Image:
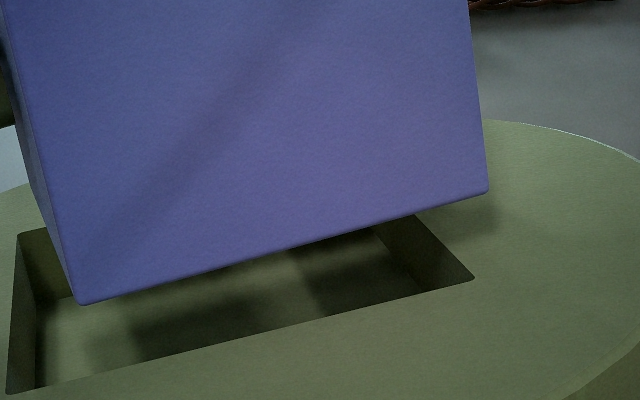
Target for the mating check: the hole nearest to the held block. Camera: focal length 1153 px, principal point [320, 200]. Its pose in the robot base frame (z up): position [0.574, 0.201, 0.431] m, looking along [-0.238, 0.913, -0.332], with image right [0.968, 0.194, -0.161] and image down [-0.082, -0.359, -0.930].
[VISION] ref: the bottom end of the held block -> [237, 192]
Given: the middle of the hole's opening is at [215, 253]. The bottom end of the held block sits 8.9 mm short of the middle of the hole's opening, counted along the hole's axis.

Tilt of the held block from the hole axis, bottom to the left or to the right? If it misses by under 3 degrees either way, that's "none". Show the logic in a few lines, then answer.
Bottom at [237, 192]
30 mm back along its center line: [201, 7]
If it were straight, that would be at [200, 8]
The difference has a component of 0.3 px to the right
At about 6.6 px/mm, that's 0.3 / 6.6 = 0.0 mm
Its top leans asin(0.0 / 30) = 0° that way
So: none
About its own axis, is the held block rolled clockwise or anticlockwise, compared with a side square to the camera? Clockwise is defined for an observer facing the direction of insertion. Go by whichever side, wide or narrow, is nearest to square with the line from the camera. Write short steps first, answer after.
Across its bottom, its midline runs from [51, 241] to [408, 147]
Square to the camera, that would run from [50, 228] to [420, 156]
So it's rolled about 12° anticlockwise
So: anticlockwise
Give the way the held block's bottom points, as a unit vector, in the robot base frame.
[0.00, -0.01, -1.00]
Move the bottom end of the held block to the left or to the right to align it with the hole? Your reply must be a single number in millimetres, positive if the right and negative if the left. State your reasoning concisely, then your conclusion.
Bottom at [237, 192], hole at [215, 253]
Gap along the axis ≈ 8.9 mm
Pushed straight in, it lands at [247, 243]
Its miss has a component of 33.3 px to the right
Scale that way ≈ 6.19 px/mm
Offset = 33.3 / 6.19 = 5.4 mm
So: -5.4
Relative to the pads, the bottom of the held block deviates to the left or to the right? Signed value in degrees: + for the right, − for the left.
0
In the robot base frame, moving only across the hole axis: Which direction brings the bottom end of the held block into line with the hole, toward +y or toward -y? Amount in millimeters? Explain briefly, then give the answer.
Move to the right ≈ -5.4 mm, along [0.94, 0.34, 0.00]
Move away from the viewer ≈ -1.5 mm, along [-0.34, 0.94, 0.00]
y: -5.4 × 0.34 + -1.5 × 0.94 = -3.2 mm
So: 3.2 mm -y
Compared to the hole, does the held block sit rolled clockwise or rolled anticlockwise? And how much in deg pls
7 degrees anticlockwise
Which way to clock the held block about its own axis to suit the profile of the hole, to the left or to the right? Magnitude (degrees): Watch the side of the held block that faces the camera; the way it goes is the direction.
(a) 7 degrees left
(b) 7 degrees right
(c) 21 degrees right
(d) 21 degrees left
a
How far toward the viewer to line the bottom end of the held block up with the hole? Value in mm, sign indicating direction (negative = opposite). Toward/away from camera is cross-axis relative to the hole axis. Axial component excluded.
1.5
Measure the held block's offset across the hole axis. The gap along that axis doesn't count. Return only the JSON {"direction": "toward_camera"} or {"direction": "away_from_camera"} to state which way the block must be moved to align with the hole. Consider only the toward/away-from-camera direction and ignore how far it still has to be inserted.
{"direction": "toward_camera"}
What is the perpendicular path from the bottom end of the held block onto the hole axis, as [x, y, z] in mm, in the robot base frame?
[-4.5, -3.3, 0.0]
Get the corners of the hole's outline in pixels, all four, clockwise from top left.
[17, 233], [357, 156], [477, 279], [4, 396]
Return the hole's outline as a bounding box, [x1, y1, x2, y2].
[4, 156, 477, 396]
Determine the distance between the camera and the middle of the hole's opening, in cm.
18.7 cm
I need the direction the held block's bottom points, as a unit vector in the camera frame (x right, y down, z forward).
[0.16, 0.93, 0.33]
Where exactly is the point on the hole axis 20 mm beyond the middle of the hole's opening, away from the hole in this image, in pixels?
[191, 135]
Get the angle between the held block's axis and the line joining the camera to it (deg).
72
